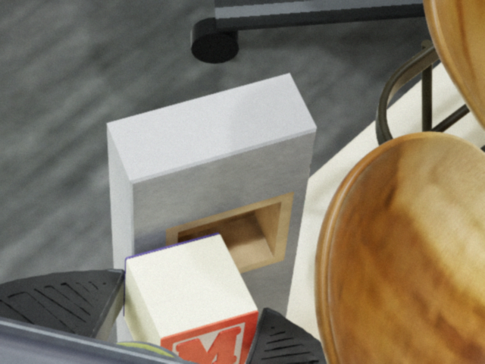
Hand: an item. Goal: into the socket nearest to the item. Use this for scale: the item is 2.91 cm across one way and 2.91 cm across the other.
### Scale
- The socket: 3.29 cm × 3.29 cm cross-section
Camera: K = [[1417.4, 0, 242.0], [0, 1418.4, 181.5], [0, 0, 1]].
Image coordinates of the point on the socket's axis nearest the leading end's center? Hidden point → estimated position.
[235, 263]

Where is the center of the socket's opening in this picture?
[227, 245]

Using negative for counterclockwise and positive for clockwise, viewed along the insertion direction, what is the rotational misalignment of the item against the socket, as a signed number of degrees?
+4°

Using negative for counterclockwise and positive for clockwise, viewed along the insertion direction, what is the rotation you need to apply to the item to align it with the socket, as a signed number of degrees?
-4°

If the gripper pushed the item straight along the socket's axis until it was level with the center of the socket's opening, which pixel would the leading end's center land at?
[162, 255]

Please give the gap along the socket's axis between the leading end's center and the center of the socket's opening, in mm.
6.8 mm

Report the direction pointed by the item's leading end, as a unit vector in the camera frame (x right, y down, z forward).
[-0.38, -0.72, 0.58]

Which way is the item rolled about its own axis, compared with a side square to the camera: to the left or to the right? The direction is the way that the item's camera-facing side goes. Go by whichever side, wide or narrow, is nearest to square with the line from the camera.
Right

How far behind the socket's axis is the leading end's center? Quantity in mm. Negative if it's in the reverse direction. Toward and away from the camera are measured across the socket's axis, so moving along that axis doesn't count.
-10.0

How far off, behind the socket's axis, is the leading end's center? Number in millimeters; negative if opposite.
-10.0

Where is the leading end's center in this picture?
[170, 274]

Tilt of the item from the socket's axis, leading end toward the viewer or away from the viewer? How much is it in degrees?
Away, 6°

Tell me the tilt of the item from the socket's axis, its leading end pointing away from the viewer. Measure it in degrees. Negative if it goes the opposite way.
6

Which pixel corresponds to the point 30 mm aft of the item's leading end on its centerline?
[207, 354]

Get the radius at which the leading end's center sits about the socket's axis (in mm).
21.8 mm
